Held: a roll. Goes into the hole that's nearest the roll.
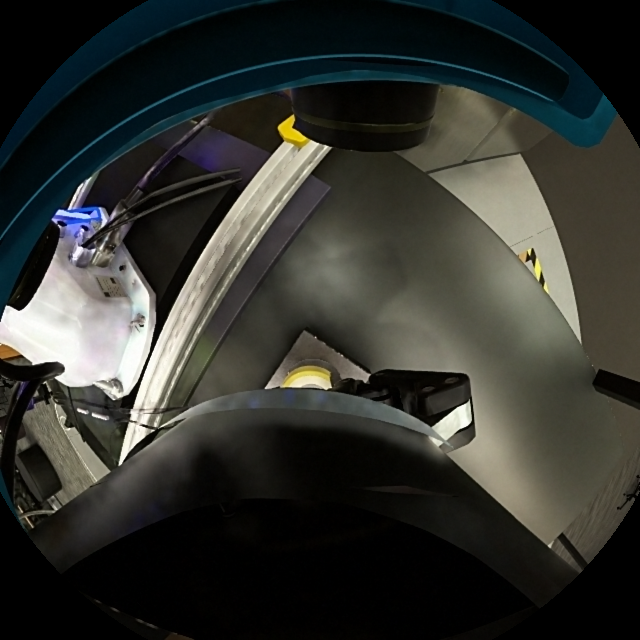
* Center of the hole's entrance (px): (313, 384)
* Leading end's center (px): (311, 391)
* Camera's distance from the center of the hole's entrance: 20.1 cm
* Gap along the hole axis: 15 mm
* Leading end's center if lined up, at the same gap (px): (311, 390)
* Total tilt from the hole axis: 5°
